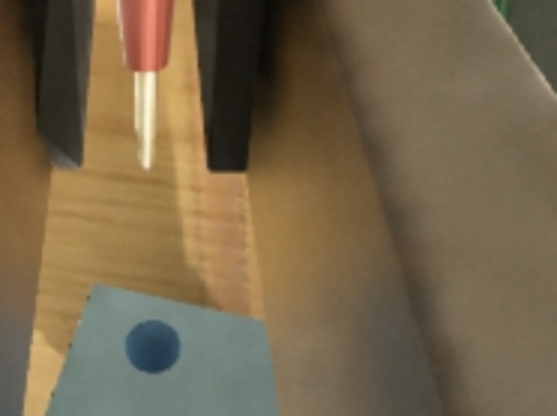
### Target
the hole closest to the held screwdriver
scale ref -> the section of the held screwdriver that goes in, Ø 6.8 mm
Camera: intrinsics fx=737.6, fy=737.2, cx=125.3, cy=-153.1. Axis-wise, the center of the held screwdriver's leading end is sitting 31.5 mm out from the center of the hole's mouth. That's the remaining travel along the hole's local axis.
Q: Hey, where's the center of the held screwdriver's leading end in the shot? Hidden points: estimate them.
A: (147, 172)
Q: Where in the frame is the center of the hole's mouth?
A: (153, 345)
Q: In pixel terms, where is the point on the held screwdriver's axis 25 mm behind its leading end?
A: (146, 25)
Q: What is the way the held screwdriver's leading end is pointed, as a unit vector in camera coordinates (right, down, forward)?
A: [0.01, 0.96, 0.29]
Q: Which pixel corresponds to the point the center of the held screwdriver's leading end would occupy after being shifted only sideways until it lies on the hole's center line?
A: (148, 187)
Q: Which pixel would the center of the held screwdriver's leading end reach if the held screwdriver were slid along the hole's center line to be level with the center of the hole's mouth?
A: (152, 327)
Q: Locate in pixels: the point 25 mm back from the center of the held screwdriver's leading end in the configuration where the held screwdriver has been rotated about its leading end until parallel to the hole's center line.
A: (142, 27)
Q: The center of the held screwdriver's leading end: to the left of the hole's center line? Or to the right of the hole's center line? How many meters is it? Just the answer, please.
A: 0.000 m
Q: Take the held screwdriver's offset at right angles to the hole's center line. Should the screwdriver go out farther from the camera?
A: No
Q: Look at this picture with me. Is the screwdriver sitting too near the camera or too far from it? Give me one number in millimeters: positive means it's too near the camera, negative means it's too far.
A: -3 mm
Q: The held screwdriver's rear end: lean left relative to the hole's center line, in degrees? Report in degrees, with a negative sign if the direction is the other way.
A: -1
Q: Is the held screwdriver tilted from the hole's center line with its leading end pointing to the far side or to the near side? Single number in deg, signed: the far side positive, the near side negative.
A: -1
